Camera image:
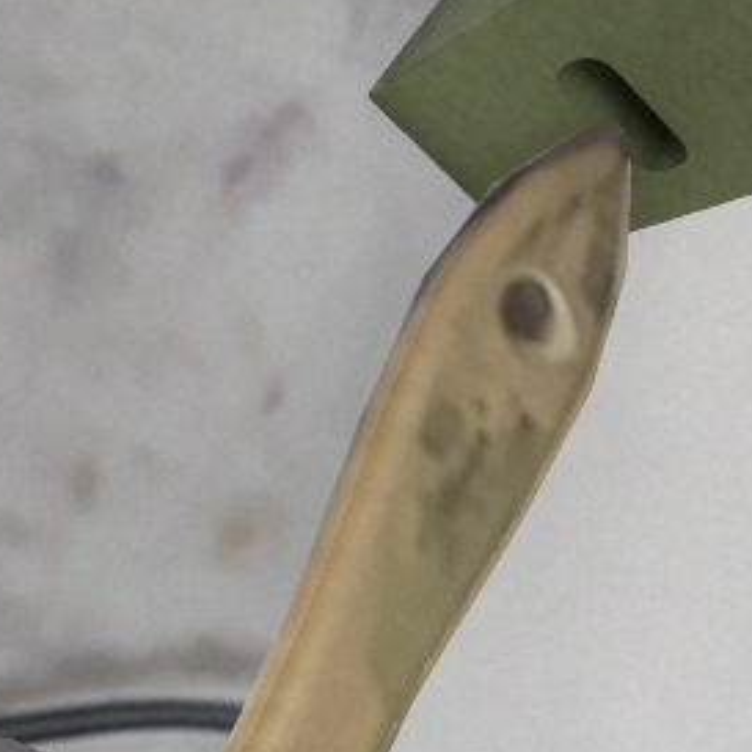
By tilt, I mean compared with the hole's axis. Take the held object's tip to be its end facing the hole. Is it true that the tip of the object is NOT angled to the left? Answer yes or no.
no
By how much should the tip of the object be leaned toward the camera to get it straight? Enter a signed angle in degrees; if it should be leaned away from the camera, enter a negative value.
15°
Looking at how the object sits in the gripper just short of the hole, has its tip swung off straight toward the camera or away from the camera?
Its tip has swung 15° away from the camera.
